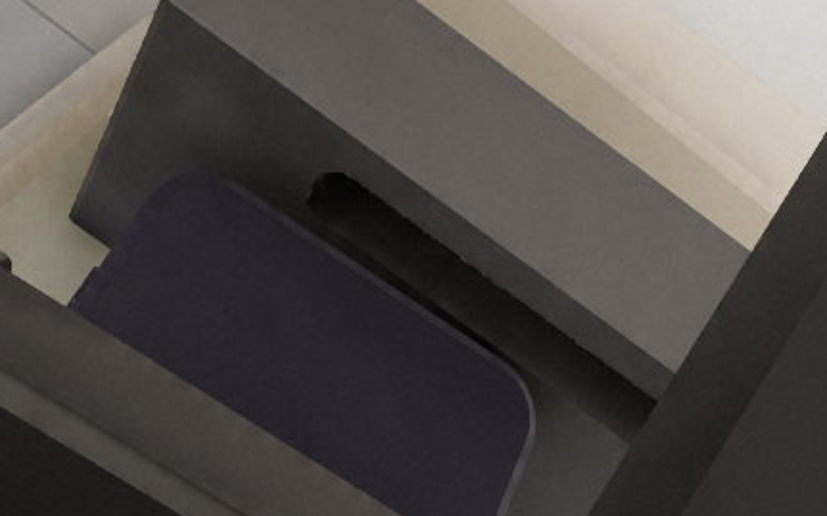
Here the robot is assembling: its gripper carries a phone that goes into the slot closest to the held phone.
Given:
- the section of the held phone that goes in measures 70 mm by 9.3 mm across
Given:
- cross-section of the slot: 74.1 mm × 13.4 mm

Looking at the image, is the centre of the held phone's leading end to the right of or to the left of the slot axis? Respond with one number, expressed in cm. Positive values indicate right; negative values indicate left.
-2.23
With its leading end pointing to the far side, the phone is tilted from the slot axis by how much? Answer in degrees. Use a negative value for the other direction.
-10
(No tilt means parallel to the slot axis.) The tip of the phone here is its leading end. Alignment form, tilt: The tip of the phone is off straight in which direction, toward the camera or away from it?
The tip is off straight by 10° toward the camera.
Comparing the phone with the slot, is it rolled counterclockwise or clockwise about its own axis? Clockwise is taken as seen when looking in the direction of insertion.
Clockwise
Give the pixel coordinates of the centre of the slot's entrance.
[506, 323]
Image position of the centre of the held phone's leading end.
[368, 277]
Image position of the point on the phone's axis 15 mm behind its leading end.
[324, 358]
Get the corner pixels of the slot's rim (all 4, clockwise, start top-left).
[329, 161], [720, 447], [667, 472], [298, 203]
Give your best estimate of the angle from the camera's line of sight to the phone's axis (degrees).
65
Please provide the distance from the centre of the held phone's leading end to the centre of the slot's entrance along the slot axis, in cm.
0.35
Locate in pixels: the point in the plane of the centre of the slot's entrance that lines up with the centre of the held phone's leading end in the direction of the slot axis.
[377, 261]
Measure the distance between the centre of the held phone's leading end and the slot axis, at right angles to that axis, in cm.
2.25
